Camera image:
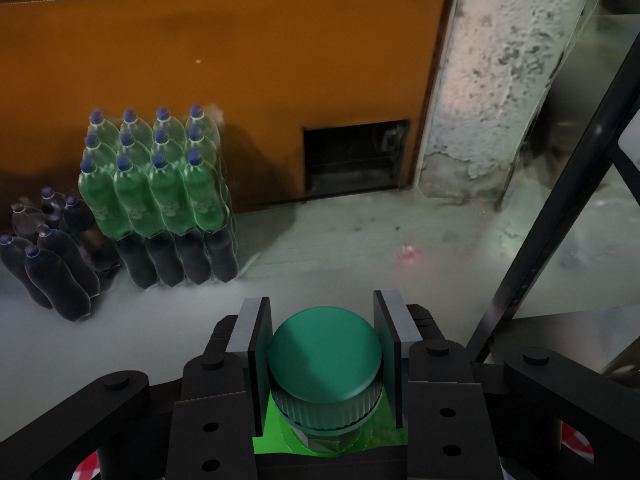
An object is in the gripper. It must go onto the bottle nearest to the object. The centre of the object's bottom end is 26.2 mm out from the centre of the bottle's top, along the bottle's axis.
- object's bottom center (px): (326, 382)
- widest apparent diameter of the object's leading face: 112 px
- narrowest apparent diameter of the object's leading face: 100 px
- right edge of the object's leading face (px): (382, 382)
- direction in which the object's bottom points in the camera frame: [0.04, 0.71, 0.70]
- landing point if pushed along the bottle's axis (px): (326, 413)
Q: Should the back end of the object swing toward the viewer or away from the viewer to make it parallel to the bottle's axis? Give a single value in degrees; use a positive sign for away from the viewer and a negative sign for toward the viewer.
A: -9
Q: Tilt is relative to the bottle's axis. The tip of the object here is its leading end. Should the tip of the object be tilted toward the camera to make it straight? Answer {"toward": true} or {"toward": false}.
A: {"toward": false}
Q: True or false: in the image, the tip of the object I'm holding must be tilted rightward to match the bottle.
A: False
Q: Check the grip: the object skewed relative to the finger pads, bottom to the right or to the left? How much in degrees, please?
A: 0 degrees
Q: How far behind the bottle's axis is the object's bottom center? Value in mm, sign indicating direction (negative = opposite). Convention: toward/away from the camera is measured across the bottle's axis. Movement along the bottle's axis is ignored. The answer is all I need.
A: -3.7
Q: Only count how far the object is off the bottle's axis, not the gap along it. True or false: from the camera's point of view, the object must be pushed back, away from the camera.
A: True
